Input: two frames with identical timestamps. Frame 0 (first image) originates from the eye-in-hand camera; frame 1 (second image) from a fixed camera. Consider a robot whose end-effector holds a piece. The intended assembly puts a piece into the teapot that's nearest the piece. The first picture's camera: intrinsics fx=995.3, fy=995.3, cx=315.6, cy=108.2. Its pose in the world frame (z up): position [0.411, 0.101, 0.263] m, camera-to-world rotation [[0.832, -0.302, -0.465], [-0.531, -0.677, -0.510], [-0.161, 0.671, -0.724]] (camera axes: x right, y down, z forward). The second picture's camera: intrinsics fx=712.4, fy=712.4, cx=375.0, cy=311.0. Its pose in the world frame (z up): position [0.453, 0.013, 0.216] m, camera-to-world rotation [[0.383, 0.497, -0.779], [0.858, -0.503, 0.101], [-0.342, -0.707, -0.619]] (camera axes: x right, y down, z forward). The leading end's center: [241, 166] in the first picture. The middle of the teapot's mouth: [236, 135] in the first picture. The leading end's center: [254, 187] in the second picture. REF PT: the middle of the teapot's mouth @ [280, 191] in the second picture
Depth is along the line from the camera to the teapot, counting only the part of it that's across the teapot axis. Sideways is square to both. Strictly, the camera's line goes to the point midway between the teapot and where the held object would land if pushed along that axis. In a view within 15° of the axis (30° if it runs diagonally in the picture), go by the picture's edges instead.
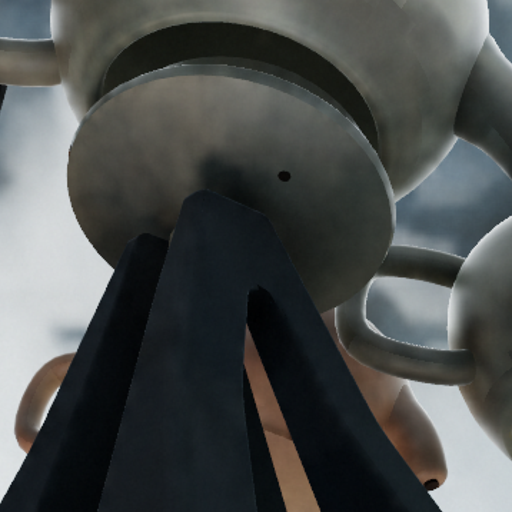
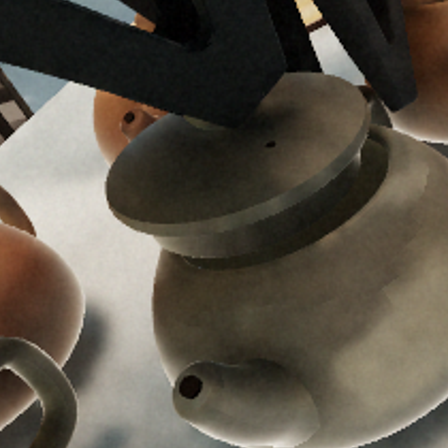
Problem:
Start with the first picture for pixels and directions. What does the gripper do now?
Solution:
Tilt the piece's back end 6° away from the viewer, pivoting on its leading end. Shift the piece 0.2 cm to the left and 0.4 cm toward the viewer. Then slide it straight in.
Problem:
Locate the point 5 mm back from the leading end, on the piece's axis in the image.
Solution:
[234, 186]
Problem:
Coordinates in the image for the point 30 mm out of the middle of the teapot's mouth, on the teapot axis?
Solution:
[189, 283]
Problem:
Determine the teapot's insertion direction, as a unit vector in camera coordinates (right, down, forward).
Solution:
[0.16, -0.67, 0.72]
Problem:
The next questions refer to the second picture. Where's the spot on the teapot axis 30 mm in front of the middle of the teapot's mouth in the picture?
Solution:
[206, 49]
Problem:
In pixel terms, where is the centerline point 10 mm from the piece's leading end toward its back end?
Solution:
[235, 143]
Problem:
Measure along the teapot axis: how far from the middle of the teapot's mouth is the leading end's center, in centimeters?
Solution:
0.3 cm
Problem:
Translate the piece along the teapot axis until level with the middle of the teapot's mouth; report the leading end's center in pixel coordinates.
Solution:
[261, 199]
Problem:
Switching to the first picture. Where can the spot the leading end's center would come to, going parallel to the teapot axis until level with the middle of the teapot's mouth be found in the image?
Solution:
[245, 153]
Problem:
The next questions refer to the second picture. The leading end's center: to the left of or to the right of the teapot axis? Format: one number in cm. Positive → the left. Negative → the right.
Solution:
0.4
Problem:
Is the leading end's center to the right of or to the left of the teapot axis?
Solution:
Left
